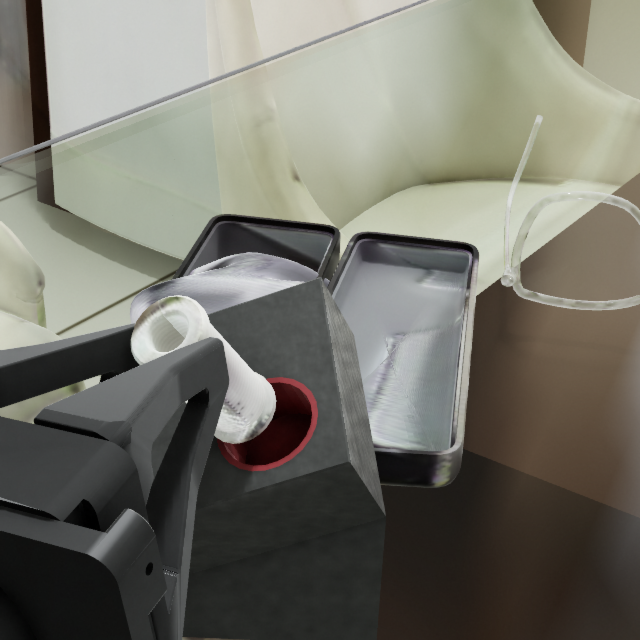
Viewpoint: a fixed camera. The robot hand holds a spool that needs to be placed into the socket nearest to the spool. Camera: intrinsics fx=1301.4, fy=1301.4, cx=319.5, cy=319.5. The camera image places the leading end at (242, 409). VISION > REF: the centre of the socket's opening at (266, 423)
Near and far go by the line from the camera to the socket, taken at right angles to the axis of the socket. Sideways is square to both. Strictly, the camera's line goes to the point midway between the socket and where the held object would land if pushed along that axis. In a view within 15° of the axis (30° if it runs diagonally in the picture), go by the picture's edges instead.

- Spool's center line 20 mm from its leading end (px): (213, 380)
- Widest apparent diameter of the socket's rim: 97 px
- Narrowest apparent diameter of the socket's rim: 75 px
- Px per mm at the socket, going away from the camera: 2.8
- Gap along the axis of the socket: 3.2 mm
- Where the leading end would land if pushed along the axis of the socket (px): (246, 415)
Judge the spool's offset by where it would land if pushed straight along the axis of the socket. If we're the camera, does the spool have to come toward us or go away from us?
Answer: toward us
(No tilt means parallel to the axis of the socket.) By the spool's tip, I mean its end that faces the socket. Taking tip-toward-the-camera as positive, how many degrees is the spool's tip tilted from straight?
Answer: -6 degrees
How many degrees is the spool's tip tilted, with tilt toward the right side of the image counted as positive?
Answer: 5°
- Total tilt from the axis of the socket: 8 deg
